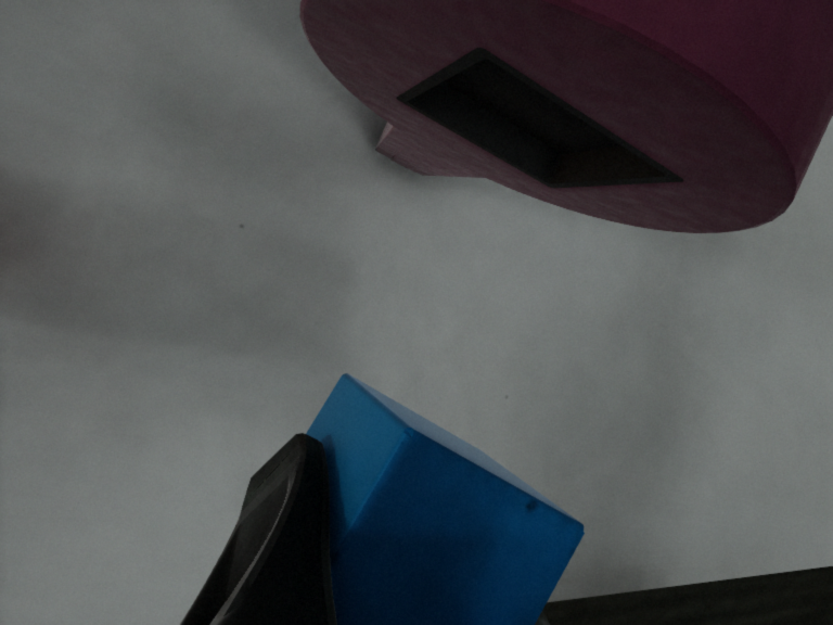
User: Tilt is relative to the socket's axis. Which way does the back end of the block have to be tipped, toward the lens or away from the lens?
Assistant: Away from the lens
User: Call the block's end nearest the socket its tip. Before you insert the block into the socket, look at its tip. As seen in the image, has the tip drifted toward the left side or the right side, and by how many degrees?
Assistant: The right side, 6.7 degrees
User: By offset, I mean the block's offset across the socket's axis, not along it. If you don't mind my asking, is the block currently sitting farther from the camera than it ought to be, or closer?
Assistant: closer
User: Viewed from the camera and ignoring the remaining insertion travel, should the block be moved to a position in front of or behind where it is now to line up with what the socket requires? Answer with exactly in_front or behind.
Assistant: behind
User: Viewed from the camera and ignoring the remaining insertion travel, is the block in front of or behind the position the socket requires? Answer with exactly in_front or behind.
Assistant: in_front
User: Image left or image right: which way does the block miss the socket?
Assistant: Image right
